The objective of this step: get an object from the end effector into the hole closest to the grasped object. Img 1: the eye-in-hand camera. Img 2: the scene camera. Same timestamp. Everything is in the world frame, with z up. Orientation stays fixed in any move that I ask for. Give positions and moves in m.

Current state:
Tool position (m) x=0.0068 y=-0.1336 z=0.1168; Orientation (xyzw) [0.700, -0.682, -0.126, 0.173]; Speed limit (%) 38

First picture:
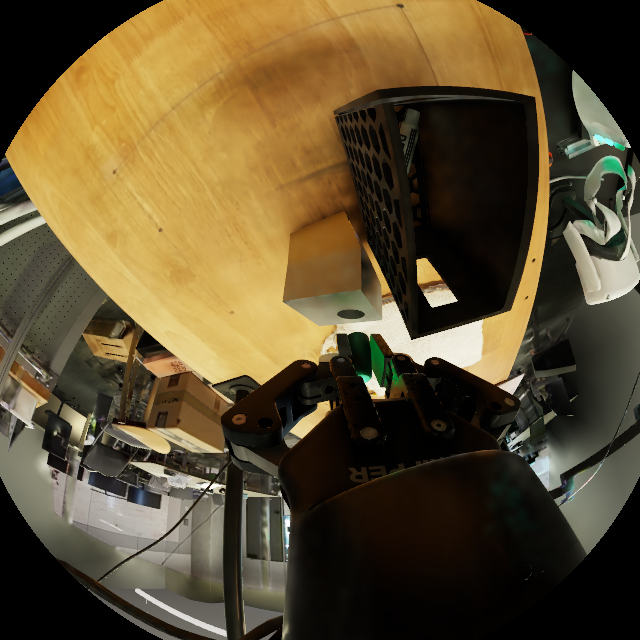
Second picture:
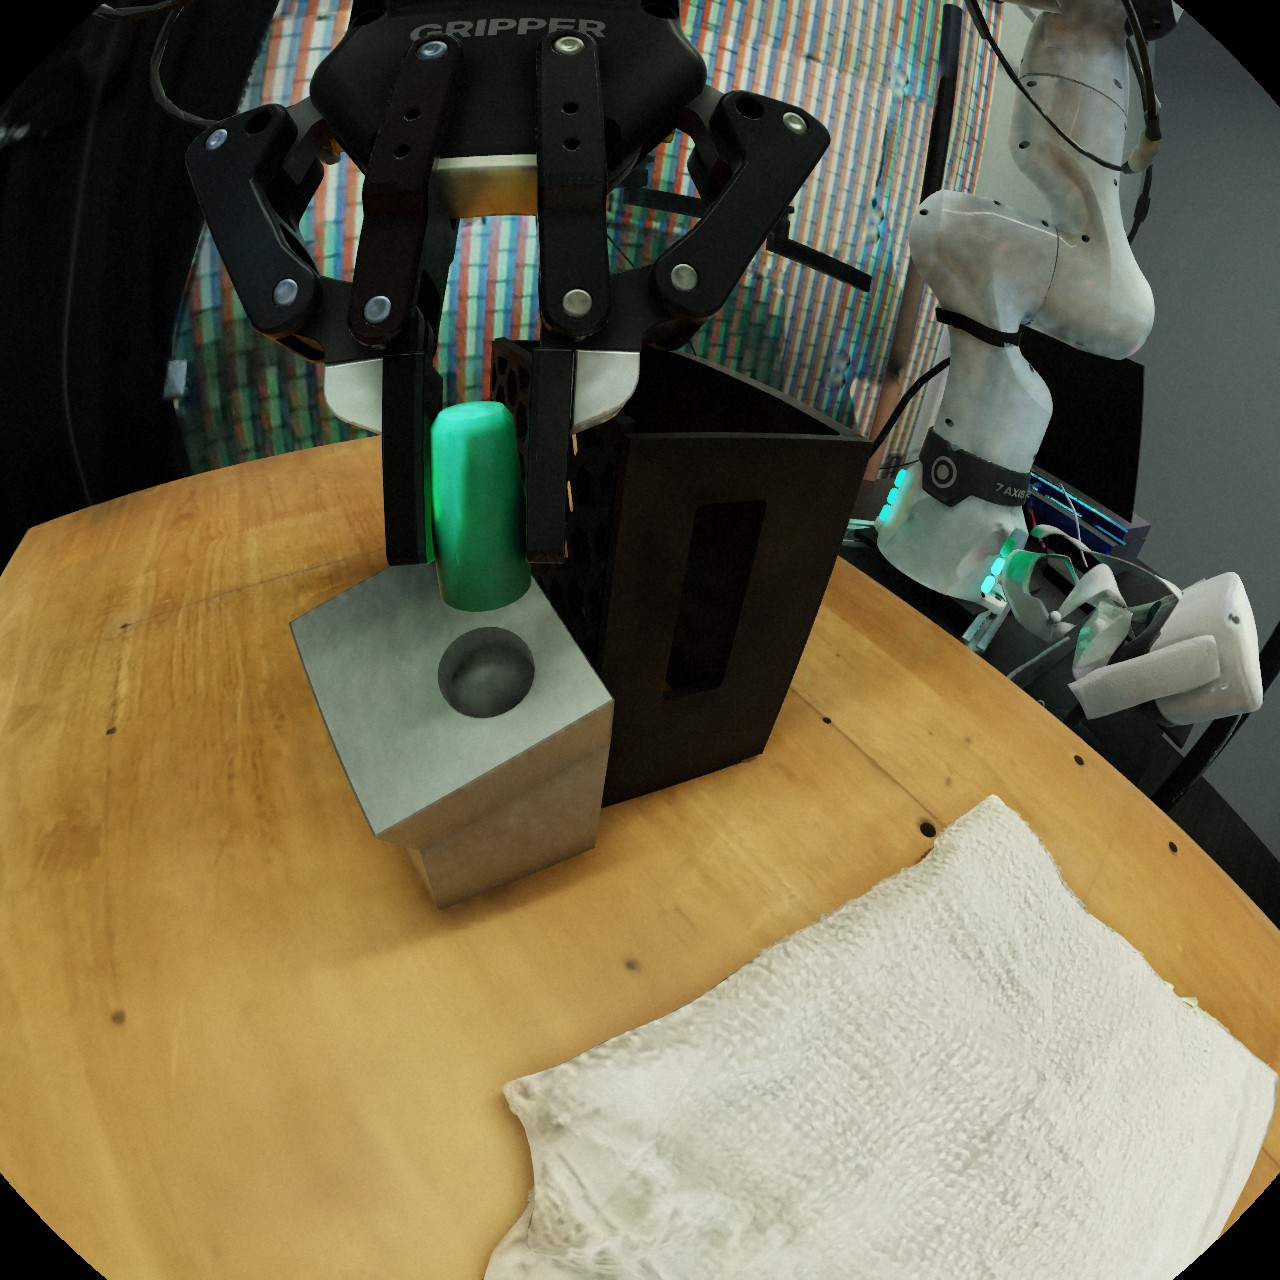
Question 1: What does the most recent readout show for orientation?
[0.700, -0.682, -0.126, 0.173]

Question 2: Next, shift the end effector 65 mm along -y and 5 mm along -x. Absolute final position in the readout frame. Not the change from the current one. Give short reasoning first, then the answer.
Now at x=0.0068 y=-0.1336 z=0.1168
Move by x=-0.0050 y=-0.0650 z=0.0000
x: 0.0068 - 0.0050 = 0.0018
y: -0.1336 - 0.0650 = -0.1986
z: 0.1168 + 0.0000 = 0.1168
Answer: x=0.0018 y=-0.1986 z=0.1168
